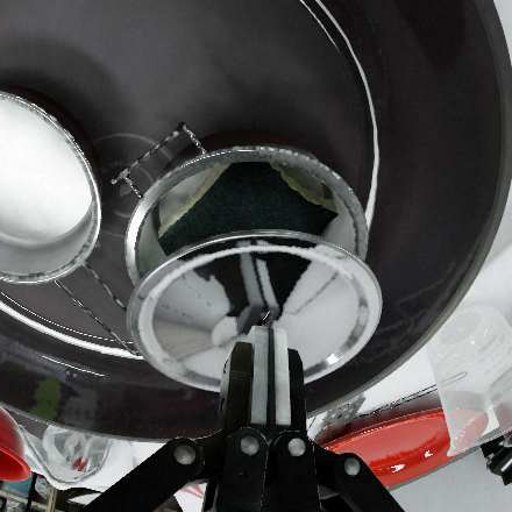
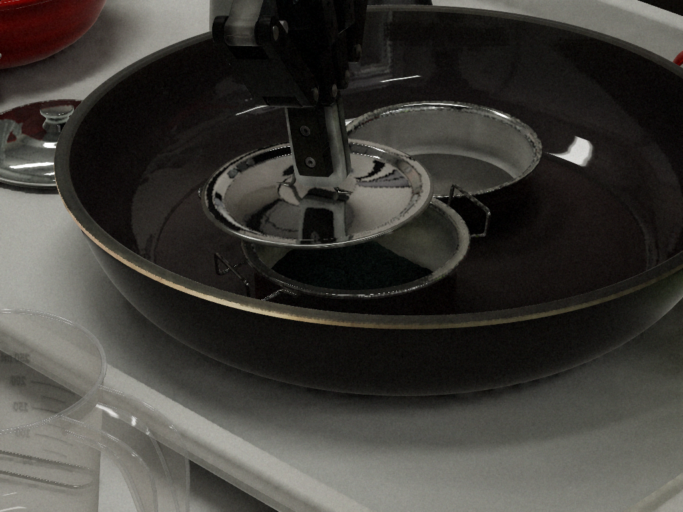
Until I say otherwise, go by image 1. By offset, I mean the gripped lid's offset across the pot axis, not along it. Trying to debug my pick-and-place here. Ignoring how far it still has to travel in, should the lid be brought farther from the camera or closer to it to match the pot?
Closer
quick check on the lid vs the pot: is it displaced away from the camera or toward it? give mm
away from the camera, 16 mm
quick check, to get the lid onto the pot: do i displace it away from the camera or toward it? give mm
toward the camera, 16 mm
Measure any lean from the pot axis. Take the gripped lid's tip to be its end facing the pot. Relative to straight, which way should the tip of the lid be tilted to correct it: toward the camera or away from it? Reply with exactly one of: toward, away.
away
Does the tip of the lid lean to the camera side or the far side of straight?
It leans to the camera side, by 2°.
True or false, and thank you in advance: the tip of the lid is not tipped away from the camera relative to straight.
True
